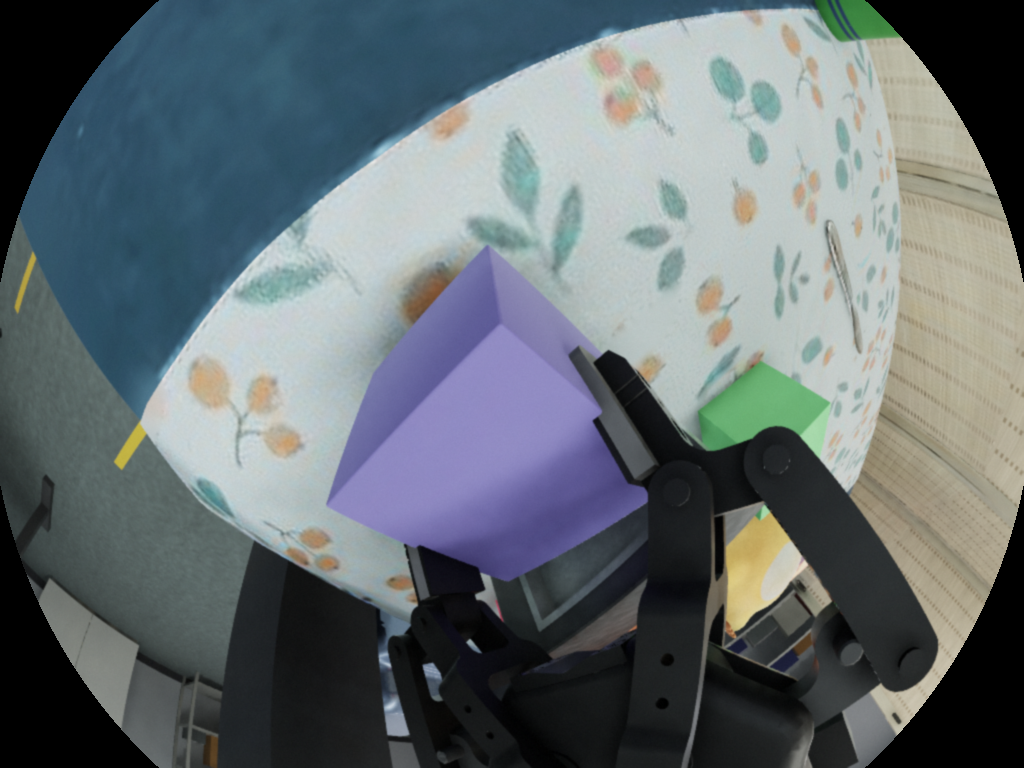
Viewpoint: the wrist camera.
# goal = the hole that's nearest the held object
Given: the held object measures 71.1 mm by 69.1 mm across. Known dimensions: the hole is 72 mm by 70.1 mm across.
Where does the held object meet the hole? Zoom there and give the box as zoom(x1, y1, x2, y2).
zoom(230, 148, 850, 768)
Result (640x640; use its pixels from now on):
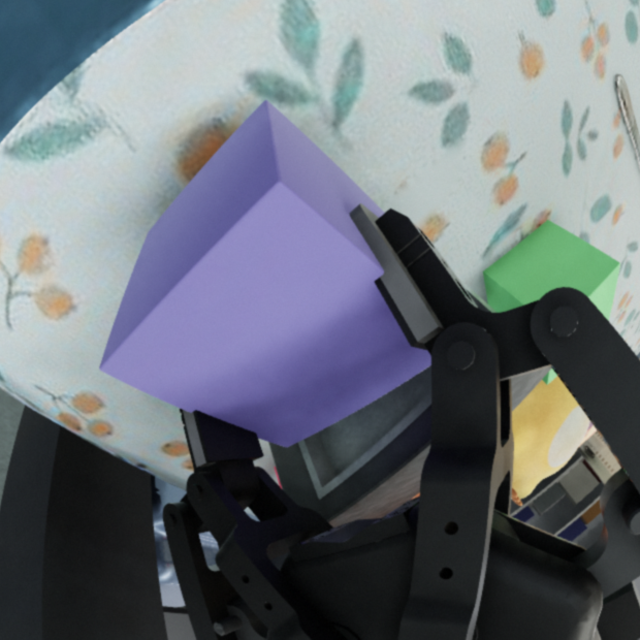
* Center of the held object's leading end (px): (345, 327)
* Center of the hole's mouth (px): (349, 363)
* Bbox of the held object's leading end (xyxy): [274, 219, 463, 448]
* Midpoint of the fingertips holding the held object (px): (275, 304)
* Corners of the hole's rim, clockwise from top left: (368, 250), (464, 354), (322, 487), (276, 364)
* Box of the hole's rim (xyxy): [276, 250, 464, 487]
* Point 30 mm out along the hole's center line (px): (289, 341)
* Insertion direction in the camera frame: [0.78, 0.43, 0.46]
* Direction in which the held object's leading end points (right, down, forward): [0.71, 0.55, 0.45]
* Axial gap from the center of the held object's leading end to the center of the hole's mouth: 11 mm
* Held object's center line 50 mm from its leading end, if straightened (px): (229, 275)
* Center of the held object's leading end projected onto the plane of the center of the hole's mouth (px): (364, 335)
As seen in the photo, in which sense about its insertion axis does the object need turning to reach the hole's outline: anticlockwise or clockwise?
anticlockwise
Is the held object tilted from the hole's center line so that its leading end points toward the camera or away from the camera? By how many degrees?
Away, 1°
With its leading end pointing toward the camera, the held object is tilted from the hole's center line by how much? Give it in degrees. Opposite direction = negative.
-1
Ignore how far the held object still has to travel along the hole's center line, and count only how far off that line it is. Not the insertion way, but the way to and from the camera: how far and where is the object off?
2 mm too close to the camera
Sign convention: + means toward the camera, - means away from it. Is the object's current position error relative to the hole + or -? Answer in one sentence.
The error is +.
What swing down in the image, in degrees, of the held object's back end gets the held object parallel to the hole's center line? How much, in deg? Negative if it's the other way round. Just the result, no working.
+8
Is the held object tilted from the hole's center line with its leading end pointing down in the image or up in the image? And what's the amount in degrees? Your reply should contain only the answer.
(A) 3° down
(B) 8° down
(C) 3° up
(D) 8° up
B
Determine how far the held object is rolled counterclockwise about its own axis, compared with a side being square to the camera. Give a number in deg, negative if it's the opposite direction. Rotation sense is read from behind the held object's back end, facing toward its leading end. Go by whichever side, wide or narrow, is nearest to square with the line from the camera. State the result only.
-29
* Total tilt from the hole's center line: 8°
